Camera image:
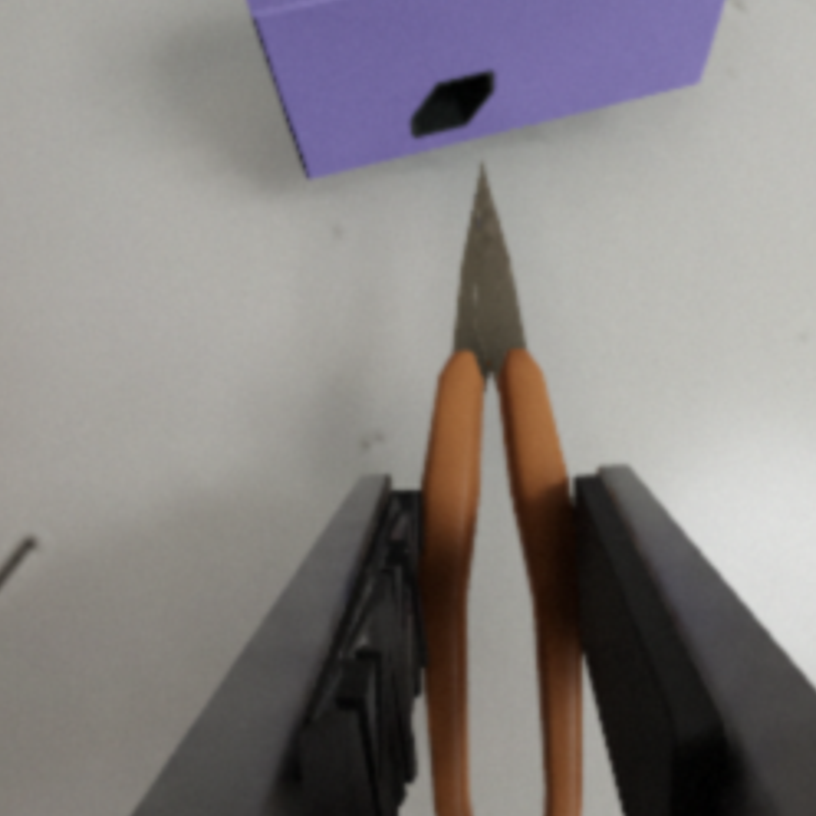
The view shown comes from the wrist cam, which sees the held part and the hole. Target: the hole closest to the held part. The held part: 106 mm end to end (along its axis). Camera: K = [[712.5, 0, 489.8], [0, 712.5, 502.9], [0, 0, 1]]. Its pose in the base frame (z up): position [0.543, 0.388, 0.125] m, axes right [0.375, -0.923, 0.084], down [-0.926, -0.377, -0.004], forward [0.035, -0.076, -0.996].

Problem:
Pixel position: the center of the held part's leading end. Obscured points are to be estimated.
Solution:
(481, 163)
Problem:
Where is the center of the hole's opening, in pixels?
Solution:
(452, 105)
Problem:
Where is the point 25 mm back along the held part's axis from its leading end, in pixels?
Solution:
(489, 345)
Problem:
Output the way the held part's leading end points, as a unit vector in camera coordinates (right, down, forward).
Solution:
[-0.04, -0.99, 0.12]
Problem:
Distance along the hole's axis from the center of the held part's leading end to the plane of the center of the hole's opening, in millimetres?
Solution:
12 mm
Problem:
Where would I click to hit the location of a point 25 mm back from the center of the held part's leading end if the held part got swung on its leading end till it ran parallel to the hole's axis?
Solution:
(540, 320)
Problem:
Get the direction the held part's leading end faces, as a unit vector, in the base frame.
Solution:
[0.91, 0.40, -0.12]
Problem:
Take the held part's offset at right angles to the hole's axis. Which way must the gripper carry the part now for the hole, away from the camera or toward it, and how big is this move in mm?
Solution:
Away from the camera, 1 mm.
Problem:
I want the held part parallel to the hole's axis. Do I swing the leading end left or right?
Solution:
left
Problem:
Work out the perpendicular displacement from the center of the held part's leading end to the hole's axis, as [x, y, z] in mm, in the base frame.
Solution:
[-0.8, 0.2, -1.4]
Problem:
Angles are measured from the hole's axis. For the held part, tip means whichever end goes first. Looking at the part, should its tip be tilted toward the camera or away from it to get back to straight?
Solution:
away
